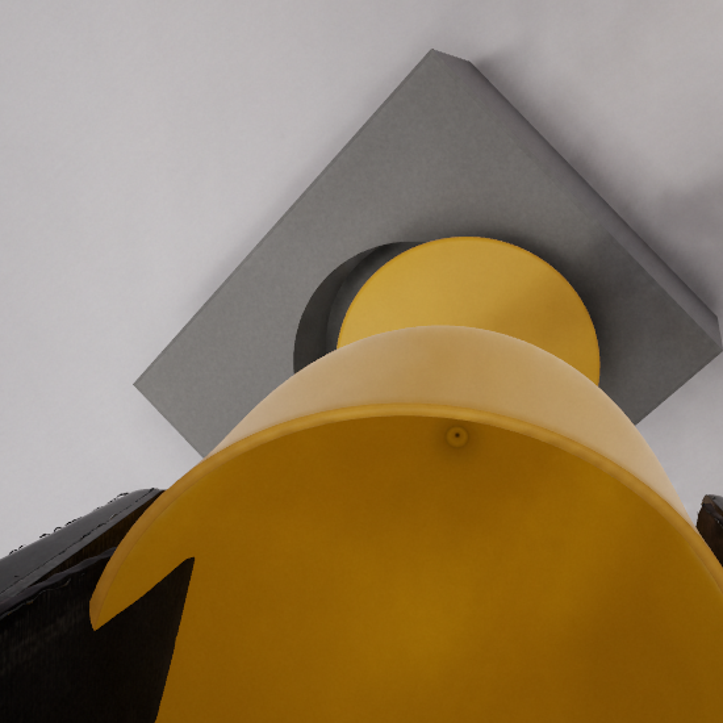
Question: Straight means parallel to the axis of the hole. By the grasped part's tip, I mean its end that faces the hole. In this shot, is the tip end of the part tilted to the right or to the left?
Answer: It's tilted to the left.
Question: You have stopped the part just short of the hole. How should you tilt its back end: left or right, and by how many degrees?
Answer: Left, 10°
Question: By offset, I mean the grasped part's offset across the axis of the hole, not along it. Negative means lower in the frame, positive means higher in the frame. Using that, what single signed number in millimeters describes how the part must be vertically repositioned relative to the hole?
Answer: -5.6 mm
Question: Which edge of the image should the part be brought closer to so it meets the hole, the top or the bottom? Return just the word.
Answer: bottom
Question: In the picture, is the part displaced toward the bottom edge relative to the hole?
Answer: No
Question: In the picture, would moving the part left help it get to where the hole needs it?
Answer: Yes
